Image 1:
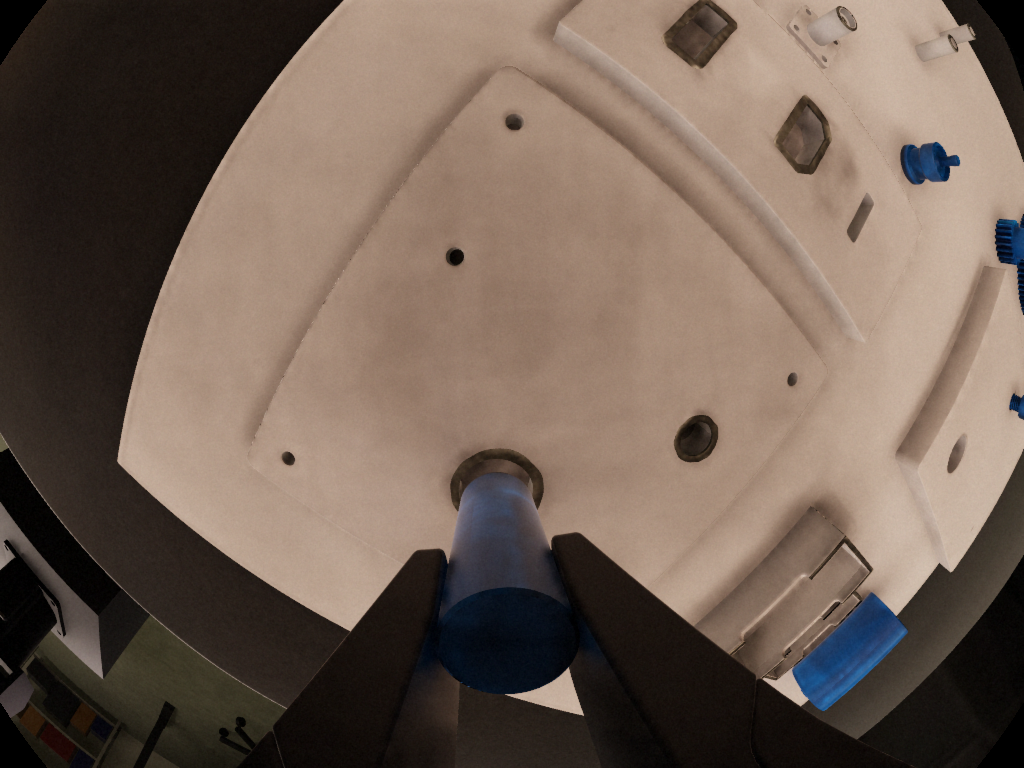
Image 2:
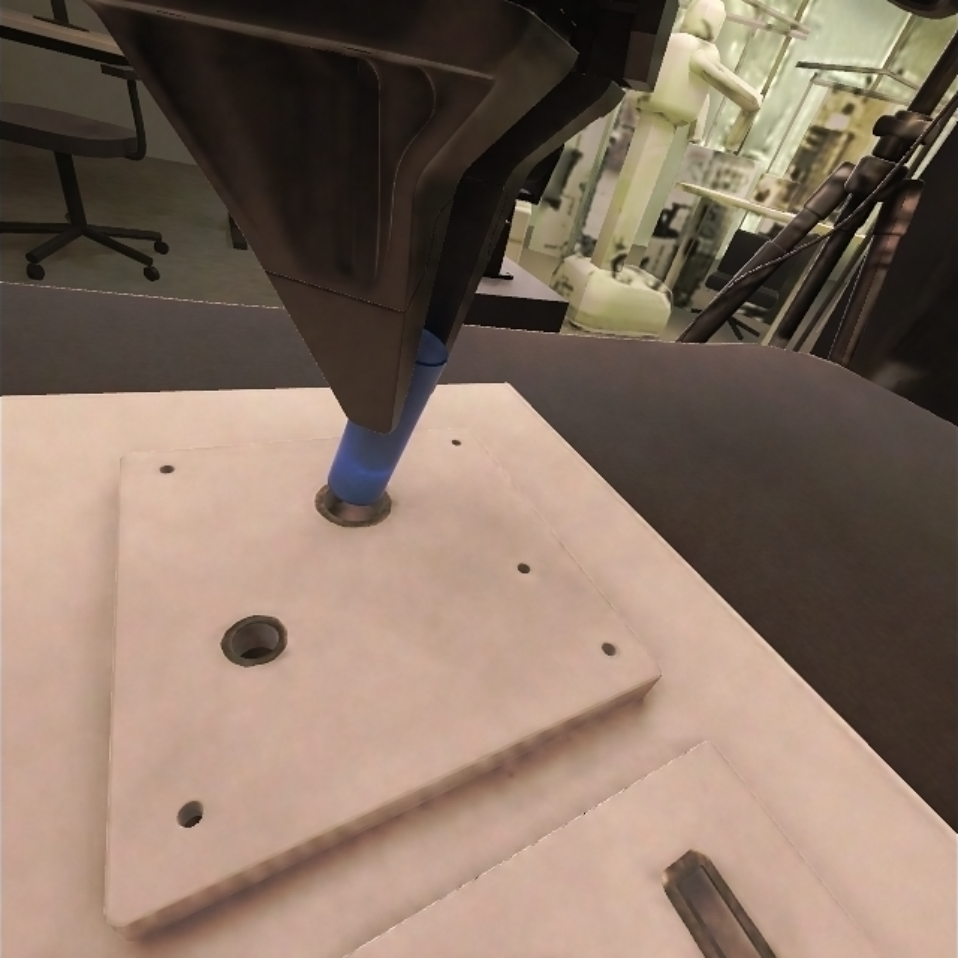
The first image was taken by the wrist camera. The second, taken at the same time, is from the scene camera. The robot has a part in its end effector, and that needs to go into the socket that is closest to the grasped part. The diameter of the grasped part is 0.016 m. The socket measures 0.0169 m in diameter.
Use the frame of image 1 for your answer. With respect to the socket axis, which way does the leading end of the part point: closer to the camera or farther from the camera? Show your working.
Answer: If it were straight, the part would be seen about 33° from end-on
It's seen about 19° from end-on
Its back end leans 33 - 19 = 14° closer to the camera, so its leading end points farther from the camera
=> farther

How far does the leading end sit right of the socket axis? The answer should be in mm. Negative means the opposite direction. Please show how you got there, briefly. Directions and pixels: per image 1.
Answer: Leading end at (496, 506), socket at (496, 491)
Gap along the axis ≈ 6.0 mm
Pushed straight in, it lands at (496, 492)
Its miss has a component of 0.2 px right
Scale that way ≈ 4.35 px/mm
Offset = 0.2 / 4.35 = 0.0 mm
=> 0.0

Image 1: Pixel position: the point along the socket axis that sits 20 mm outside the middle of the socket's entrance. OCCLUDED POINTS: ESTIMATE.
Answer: (498, 545)

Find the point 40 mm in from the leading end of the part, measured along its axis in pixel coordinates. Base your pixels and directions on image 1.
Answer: (504, 606)

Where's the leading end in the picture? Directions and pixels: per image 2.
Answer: (355, 485)

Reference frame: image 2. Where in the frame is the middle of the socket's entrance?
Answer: (354, 500)

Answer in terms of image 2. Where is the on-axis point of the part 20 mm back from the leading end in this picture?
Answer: (376, 434)

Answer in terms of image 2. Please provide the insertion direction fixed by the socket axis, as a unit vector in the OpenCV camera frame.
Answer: [-0.23, 0.78, 0.59]

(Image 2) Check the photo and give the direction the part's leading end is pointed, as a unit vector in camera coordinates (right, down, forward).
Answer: [-0.43, 0.65, 0.62]

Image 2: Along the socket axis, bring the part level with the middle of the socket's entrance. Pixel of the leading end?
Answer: (353, 500)

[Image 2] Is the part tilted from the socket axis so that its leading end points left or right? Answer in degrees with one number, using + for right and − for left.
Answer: -11

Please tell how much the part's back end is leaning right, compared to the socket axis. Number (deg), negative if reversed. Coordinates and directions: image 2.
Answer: +11
